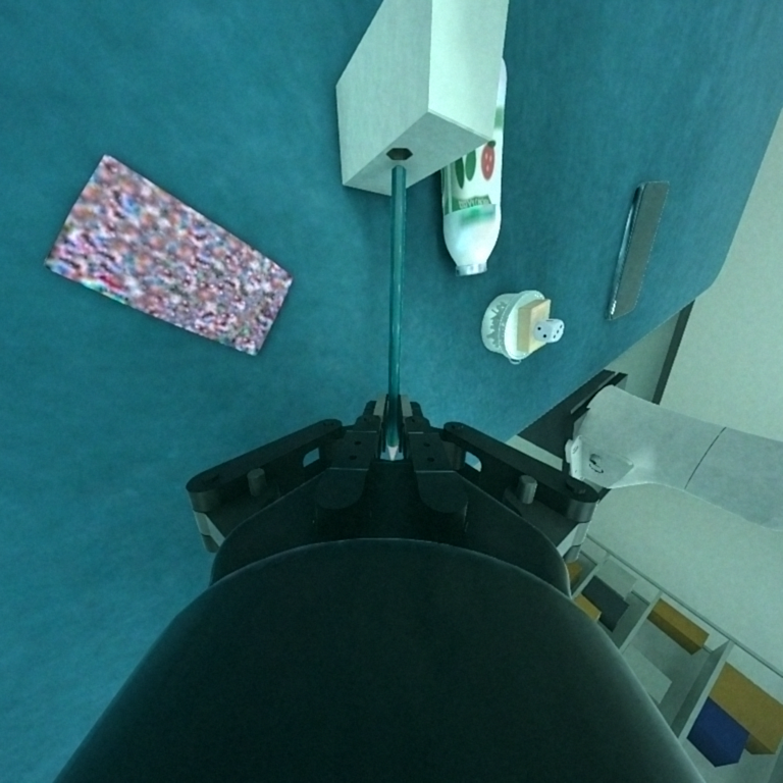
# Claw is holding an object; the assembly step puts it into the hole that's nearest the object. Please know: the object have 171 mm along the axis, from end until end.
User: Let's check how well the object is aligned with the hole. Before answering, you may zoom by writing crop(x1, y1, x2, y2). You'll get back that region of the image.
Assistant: crop(380, 140, 490, 250)
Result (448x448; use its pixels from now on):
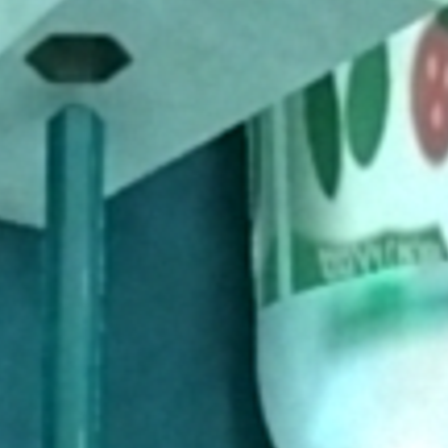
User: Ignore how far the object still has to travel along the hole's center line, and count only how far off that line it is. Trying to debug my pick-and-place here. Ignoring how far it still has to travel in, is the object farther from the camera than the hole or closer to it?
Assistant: Farther
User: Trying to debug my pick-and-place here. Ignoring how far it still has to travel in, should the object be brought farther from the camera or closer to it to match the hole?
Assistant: Closer
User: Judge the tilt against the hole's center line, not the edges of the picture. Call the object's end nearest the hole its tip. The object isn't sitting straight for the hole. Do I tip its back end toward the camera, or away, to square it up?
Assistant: Away
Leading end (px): (76, 118)
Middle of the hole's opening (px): (78, 59)
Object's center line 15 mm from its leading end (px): (73, 264)
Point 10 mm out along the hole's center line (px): (77, 168)
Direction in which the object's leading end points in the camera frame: [0.02, -0.95, -0.31]
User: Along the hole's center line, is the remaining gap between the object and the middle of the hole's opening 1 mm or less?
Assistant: No
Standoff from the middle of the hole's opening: 3.4 mm
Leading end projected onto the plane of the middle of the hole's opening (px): (76, 82)
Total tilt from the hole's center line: 5 degrees
